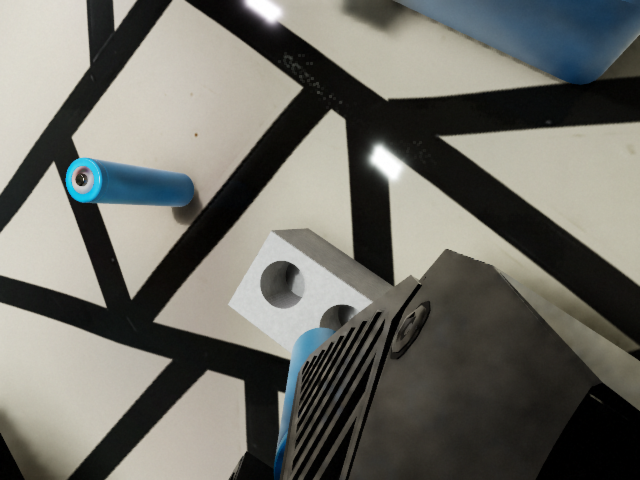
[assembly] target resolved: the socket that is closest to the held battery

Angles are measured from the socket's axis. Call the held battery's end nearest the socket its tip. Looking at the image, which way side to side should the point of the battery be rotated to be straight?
Right

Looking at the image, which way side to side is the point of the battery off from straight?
Left

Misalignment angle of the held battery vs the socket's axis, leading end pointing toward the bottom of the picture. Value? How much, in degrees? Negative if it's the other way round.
0

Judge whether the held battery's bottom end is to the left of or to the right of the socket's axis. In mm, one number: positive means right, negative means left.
2

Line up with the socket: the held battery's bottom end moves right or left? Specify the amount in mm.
Left, 2 mm
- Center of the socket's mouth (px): (343, 329)
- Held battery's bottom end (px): (321, 356)
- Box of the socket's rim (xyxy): [319, 304, 368, 354]
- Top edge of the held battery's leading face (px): (321, 326)
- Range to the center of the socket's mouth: 18.2 cm
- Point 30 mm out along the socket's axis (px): (319, 350)
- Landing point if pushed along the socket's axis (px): (348, 330)
